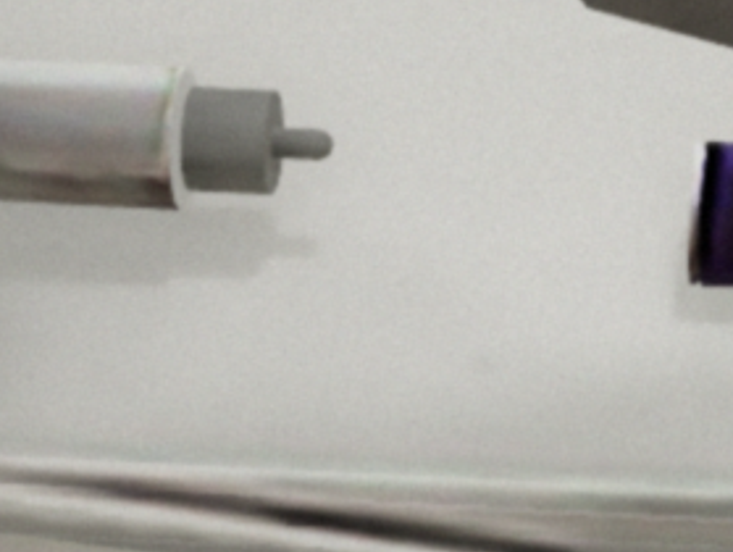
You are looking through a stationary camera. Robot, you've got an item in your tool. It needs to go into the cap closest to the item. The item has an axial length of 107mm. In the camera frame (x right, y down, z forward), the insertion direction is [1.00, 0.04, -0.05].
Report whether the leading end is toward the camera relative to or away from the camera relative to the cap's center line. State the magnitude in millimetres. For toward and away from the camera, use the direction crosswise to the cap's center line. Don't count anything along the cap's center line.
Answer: Hard to tell from this view: probably between 9.0 mm toward and 9.0 mm away. A closer look or another angle would help.
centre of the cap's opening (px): x=693, y=212
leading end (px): x=333, y=145
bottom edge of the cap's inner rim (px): x=690, y=273
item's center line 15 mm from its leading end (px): x=167, y=137
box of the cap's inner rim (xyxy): [689, 153, 697, 272]
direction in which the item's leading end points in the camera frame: [1.00, 0.05, -0.08]
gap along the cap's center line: 32.2 mm
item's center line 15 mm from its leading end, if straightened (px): x=166, y=138
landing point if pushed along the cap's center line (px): x=694, y=160
